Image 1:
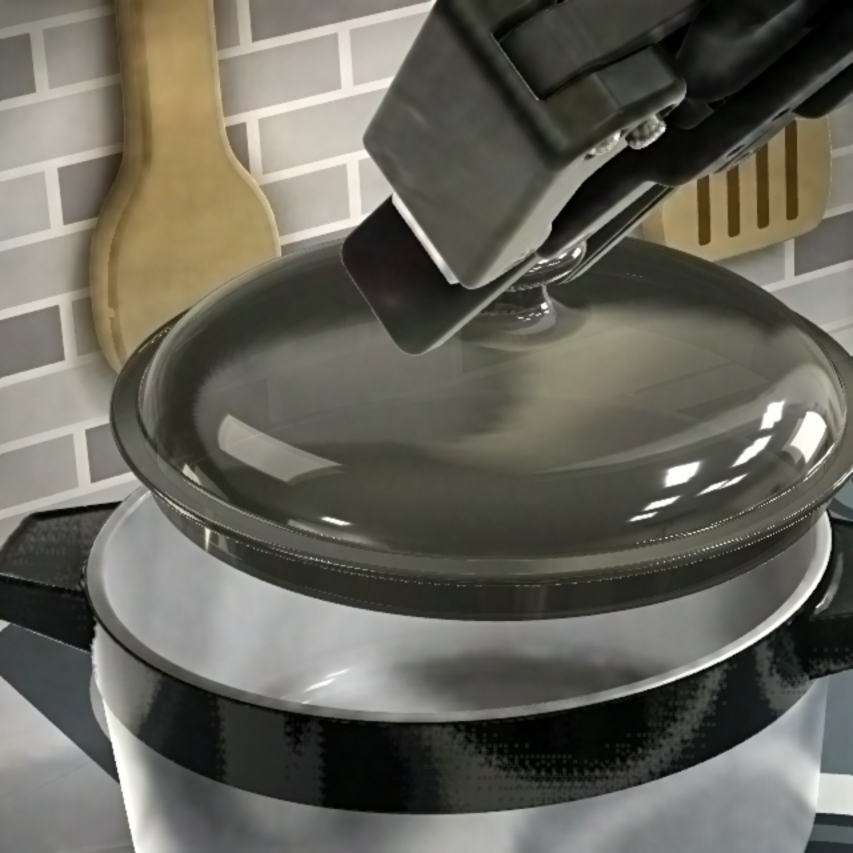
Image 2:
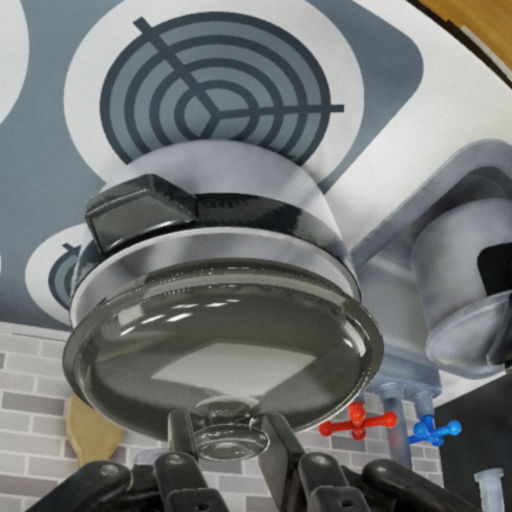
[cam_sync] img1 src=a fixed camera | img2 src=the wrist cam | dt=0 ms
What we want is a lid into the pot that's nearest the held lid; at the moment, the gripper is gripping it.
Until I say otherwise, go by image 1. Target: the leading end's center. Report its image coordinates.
(491, 451)

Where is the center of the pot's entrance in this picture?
(457, 537)

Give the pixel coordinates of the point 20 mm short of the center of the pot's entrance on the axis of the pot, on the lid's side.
(451, 427)

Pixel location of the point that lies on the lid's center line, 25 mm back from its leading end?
(492, 311)

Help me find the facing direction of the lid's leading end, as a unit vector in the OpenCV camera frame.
[0.00, 0.90, 0.45]

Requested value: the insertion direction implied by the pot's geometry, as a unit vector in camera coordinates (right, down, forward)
[0.06, 0.91, 0.40]

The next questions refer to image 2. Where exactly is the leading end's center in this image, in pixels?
(223, 355)

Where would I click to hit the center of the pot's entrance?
(216, 327)

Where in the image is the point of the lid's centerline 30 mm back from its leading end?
(227, 427)

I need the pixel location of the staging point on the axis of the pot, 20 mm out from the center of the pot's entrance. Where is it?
(219, 369)

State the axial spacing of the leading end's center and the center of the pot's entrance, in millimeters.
18.0 mm

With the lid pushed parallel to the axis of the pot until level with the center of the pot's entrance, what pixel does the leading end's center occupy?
(220, 316)

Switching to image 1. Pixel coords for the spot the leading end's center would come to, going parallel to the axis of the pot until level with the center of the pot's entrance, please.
(496, 551)

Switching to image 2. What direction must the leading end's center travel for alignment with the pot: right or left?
Left

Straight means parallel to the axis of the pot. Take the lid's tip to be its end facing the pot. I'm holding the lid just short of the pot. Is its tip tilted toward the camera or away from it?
Away from the camera.

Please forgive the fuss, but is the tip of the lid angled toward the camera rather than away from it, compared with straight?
No

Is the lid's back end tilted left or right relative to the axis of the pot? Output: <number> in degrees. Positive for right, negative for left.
1

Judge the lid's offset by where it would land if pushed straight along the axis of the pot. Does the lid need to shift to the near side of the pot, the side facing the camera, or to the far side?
far
